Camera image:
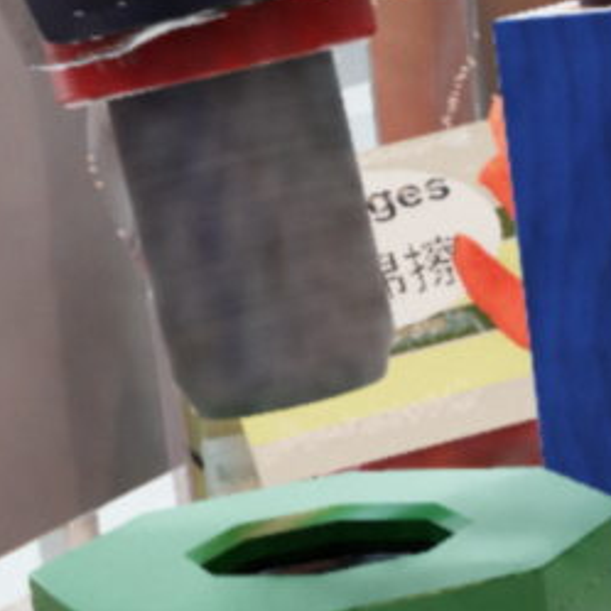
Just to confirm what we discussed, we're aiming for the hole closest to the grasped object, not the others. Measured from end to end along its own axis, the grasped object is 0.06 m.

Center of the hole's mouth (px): (326,540)
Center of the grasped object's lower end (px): (294,397)
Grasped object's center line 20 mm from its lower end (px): (252,218)
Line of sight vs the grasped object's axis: 83.9 degrees
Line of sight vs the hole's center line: 77.5 degrees
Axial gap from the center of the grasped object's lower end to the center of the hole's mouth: 16.1 mm
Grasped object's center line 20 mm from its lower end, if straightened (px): (270,216)
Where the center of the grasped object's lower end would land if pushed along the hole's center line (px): (312,540)
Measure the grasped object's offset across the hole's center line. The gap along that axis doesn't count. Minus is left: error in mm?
-1.5 mm
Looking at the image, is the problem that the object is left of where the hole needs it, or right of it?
It's left of it.
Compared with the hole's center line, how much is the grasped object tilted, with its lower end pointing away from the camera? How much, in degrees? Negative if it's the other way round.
-3.6
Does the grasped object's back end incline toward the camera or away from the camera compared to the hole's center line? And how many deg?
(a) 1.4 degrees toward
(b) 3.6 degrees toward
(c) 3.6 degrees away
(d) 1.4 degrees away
c
